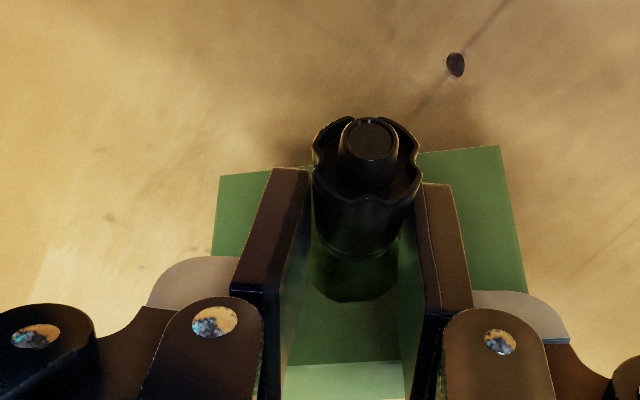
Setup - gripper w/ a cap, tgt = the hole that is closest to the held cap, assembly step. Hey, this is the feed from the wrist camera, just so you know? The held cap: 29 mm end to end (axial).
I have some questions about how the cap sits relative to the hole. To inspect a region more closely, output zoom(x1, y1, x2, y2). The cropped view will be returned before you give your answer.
zoom(180, 100, 440, 360)
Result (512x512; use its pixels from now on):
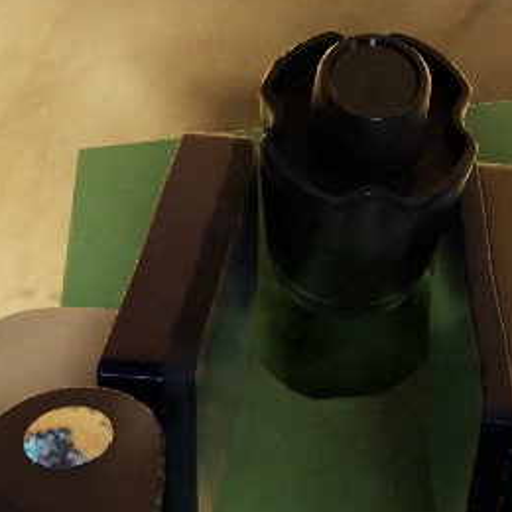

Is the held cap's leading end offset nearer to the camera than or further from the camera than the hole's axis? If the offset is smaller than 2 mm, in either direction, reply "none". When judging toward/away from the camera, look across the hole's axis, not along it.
none

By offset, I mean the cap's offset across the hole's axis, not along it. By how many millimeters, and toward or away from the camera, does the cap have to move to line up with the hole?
0.7 mm away from the camera.

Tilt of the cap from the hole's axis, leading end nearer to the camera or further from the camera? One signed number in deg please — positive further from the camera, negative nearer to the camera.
4

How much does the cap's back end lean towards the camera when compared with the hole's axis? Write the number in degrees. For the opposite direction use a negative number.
4

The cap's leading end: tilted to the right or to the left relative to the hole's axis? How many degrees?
12° left

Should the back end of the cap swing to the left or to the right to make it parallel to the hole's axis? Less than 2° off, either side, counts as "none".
left
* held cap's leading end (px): (345, 250)
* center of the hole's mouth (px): (344, 312)
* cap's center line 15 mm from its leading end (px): (358, 168)
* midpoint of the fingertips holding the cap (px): (350, 242)
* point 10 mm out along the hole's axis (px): (329, 268)
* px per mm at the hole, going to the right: 9.2
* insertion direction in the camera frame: [0.19, 0.53, 0.82]
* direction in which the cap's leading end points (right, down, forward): [-0.03, 0.52, 0.85]

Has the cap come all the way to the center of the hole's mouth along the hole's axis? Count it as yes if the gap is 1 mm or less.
no
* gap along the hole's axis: 13.6 mm
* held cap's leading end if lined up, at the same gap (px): (324, 250)
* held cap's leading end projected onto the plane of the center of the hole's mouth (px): (363, 312)
